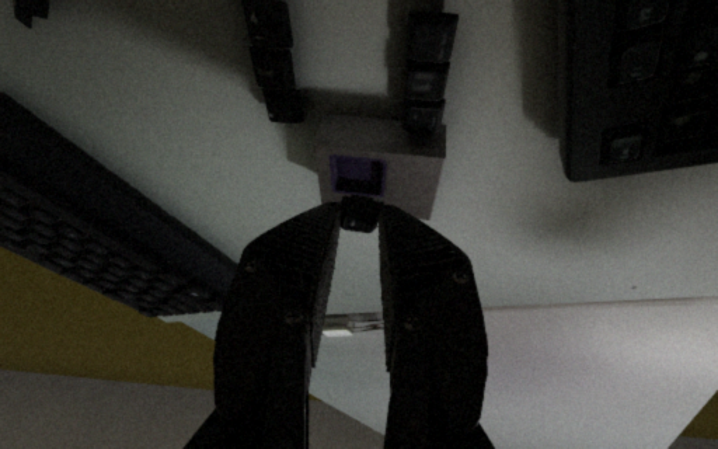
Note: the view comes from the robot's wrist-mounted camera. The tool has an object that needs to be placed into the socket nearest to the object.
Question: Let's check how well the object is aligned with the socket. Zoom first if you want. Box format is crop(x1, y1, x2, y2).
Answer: crop(300, 90, 450, 240)
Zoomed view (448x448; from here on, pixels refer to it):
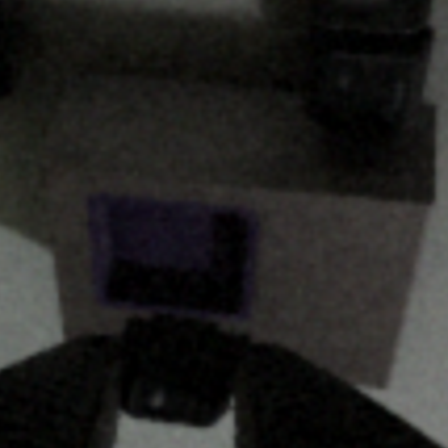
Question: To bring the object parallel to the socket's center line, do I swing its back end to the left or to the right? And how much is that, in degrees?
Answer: Left, 6 degrees
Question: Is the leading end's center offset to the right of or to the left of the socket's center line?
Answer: Right
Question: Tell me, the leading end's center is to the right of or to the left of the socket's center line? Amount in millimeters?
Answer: Right, 3.4 mm
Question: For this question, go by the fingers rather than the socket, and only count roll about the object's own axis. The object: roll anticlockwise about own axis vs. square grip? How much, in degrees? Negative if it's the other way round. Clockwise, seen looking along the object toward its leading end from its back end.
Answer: -9
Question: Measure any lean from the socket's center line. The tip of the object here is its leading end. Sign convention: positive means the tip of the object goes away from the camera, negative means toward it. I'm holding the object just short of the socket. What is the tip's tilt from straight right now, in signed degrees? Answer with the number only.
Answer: 5
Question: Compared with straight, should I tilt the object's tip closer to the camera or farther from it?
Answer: Closer to the camera.
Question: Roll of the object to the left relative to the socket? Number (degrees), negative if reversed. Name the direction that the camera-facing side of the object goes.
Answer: -10
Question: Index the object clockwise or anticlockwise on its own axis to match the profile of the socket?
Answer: Anticlockwise
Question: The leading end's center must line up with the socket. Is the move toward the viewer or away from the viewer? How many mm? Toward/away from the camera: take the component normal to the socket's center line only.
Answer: Away, 7.8 mm
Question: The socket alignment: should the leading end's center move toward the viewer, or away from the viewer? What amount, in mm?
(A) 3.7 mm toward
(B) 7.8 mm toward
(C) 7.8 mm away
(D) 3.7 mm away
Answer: C
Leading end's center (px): (180, 340)
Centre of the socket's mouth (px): (172, 260)
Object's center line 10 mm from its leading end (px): (177, 392)
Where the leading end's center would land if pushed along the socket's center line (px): (199, 231)
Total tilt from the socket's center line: 7 degrees
